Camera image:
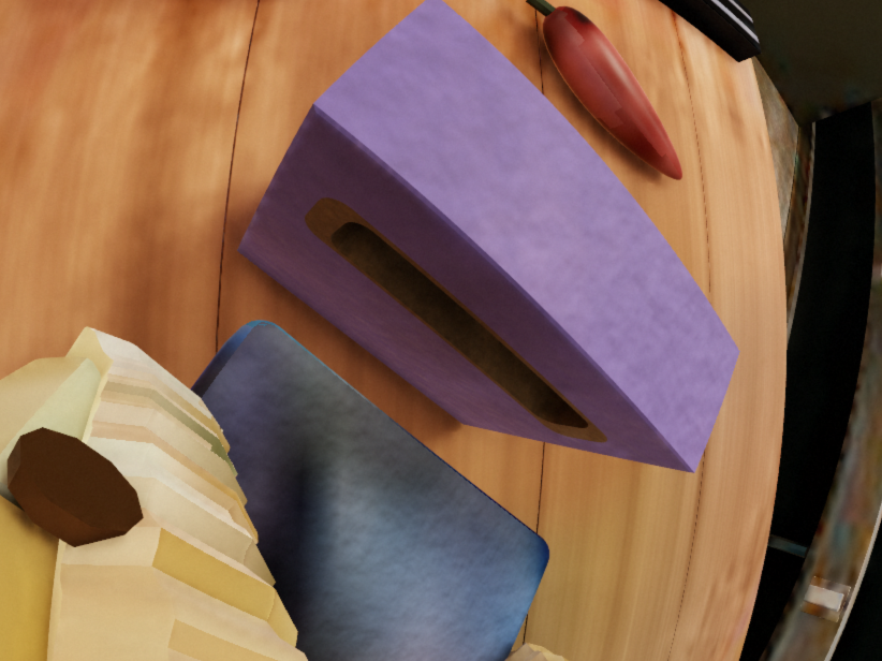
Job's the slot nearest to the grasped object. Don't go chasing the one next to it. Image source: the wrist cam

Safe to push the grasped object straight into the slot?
Not yet. Tilt the grasped object's rear end 4° left and 15° away from the camera, pivoting on its leading end. Shift the grasped object 2.9 mm left and 25.5 mm away from the camera. Then push it straight in.
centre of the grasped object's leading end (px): (414, 450)
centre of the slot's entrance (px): (468, 338)
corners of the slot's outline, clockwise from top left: (325, 239), (354, 216), (595, 430), (543, 421)
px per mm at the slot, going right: 3.9
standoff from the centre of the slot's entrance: 34.1 mm
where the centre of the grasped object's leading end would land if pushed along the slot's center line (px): (500, 309)
